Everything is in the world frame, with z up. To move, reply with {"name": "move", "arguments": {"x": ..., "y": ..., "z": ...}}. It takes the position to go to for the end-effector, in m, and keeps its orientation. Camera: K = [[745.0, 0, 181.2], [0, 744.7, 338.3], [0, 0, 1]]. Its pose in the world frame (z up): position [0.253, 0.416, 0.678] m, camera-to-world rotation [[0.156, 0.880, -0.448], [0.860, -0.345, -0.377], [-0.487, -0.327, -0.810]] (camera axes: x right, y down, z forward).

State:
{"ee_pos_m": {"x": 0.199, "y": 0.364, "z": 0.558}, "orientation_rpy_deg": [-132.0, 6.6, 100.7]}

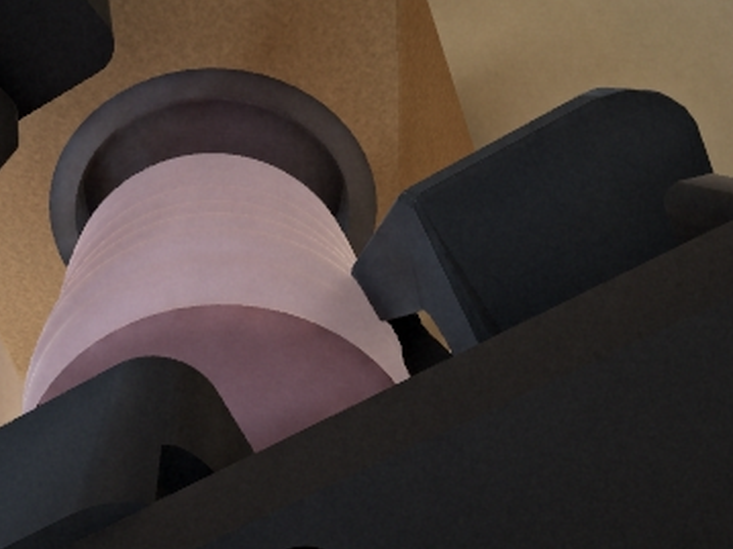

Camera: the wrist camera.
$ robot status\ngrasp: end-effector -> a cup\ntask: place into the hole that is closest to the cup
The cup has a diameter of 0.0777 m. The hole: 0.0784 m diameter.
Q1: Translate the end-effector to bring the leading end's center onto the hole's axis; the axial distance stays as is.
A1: {"name": "move", "arguments": {"x": 0.196, "y": 0.368, "z": 0.565}}

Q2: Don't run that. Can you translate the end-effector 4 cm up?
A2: {"name": "move", "arguments": {"x": 0.199, "y": 0.364, "z": 0.598}}
